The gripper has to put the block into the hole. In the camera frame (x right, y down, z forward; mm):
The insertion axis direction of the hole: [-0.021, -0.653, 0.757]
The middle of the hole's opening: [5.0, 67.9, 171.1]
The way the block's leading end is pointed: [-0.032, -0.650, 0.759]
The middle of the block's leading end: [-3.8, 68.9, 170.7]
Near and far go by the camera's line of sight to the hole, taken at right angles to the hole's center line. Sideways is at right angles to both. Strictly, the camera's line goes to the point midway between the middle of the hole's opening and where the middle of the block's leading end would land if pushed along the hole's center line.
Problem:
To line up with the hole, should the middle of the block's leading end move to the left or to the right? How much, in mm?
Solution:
Right, 8.8 mm
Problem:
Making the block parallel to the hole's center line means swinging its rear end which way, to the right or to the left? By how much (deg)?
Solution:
Left, 0.6°
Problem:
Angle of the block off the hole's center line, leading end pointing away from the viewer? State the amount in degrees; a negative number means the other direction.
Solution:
+0.3
